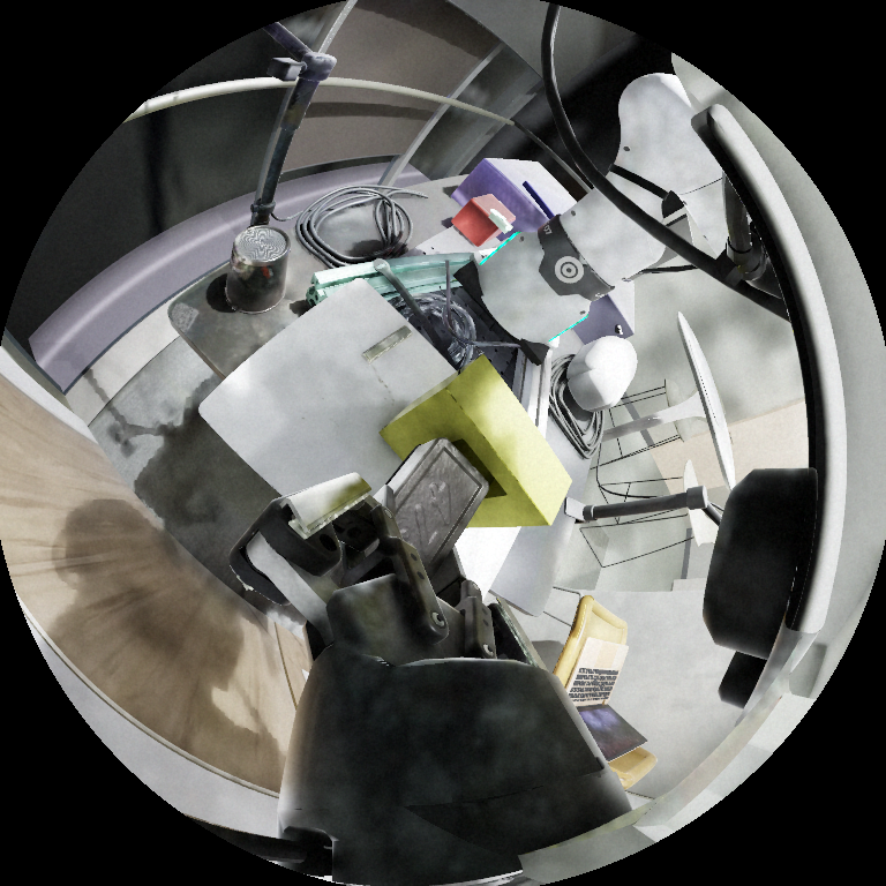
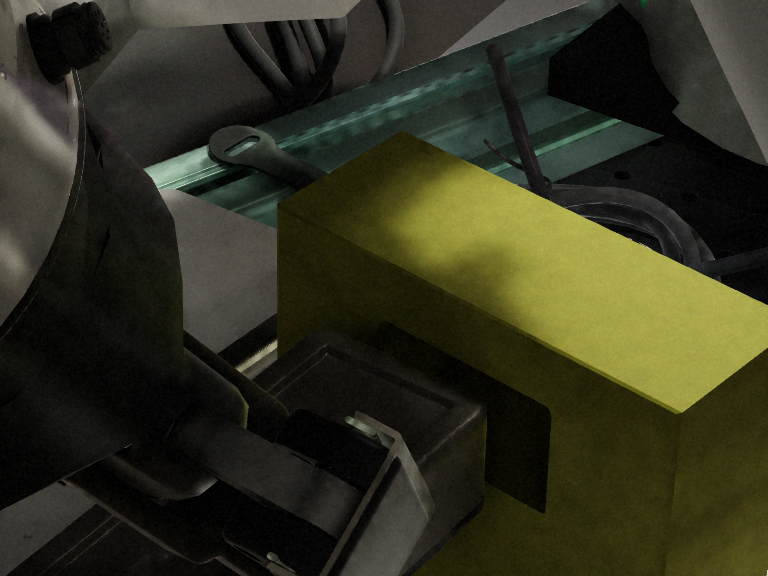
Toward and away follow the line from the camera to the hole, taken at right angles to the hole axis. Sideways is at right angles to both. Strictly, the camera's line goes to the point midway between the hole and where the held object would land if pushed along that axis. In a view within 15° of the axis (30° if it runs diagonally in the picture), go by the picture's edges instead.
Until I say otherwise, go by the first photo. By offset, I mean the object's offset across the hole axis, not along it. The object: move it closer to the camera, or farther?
Farther
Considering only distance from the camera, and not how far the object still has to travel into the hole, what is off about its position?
It is too close to the camera
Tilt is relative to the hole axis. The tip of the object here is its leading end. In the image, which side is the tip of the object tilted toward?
Left
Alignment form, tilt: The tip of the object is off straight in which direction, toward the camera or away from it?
The tip is off straight by 3° toward the camera.
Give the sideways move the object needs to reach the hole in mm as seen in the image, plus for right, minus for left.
+12.4 mm
